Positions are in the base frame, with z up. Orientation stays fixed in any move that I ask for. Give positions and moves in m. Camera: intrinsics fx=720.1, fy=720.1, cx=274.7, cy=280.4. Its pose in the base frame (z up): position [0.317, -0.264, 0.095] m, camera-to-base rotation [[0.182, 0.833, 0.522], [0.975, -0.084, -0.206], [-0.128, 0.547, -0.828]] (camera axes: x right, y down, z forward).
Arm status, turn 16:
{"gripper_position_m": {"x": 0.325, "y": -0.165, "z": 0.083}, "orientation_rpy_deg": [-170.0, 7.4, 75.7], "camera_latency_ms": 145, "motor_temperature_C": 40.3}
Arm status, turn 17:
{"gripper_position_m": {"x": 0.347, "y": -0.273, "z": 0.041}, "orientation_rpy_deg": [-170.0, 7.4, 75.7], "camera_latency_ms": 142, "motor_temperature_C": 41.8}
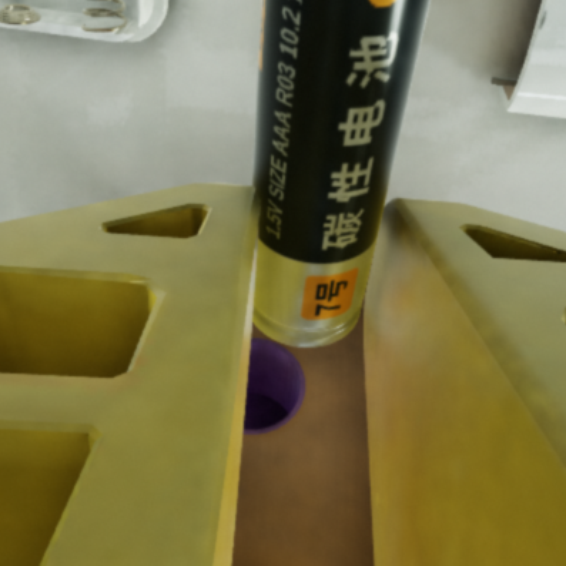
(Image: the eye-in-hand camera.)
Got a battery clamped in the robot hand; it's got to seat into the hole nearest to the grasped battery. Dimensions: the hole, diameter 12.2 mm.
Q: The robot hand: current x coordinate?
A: 0.347
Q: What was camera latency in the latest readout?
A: 142 ms
